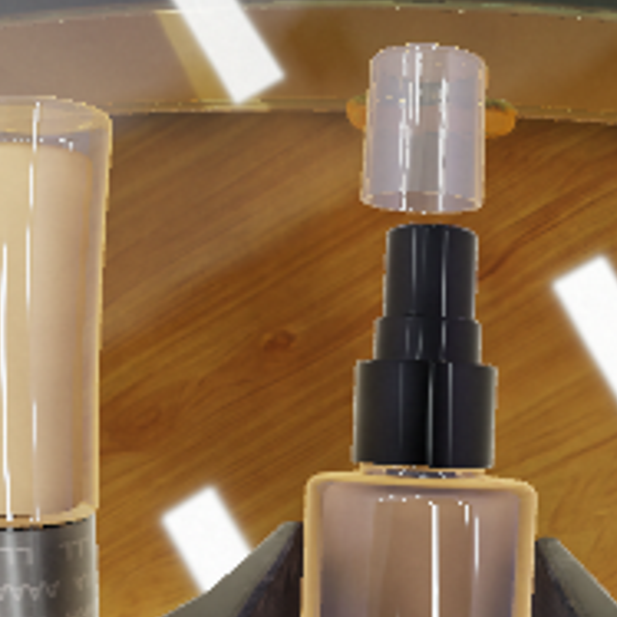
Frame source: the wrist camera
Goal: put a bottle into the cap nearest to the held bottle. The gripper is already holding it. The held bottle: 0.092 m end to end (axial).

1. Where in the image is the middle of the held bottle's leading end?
(432, 232)
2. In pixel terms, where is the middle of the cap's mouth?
(421, 202)
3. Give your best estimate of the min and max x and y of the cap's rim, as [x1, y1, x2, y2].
[366, 192, 477, 212]
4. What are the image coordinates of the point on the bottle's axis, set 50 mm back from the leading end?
(419, 542)
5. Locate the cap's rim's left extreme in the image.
(366, 200)
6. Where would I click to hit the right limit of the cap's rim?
(477, 205)
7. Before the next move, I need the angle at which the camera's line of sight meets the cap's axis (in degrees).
80°
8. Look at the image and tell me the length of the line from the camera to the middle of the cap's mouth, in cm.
14.4 cm
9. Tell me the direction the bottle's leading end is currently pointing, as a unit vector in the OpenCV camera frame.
[0.04, -1.00, 0.00]
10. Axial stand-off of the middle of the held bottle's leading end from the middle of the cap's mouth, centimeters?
0.44 cm
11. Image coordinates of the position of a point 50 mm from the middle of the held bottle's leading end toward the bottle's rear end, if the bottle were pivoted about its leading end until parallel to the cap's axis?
(419, 538)
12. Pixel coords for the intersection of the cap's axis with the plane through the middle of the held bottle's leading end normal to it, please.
(420, 229)
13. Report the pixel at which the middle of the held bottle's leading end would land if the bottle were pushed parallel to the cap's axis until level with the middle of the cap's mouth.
(433, 205)
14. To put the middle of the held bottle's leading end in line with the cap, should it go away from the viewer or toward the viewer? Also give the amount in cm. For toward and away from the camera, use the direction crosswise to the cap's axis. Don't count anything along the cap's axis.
Can't tell exactly from this view: probably between 0.50 cm toward and 0.80 cm away. I'd look again from closer, or from another side.
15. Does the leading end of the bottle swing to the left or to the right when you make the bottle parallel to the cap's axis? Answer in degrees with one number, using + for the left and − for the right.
0
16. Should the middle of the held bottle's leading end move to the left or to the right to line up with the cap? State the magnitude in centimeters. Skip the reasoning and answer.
left, 0.19 cm
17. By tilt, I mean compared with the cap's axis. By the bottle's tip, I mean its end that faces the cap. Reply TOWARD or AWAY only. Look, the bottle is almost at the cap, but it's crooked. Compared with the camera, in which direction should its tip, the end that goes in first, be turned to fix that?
TOWARD
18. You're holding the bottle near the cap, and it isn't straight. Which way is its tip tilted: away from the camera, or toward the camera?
away
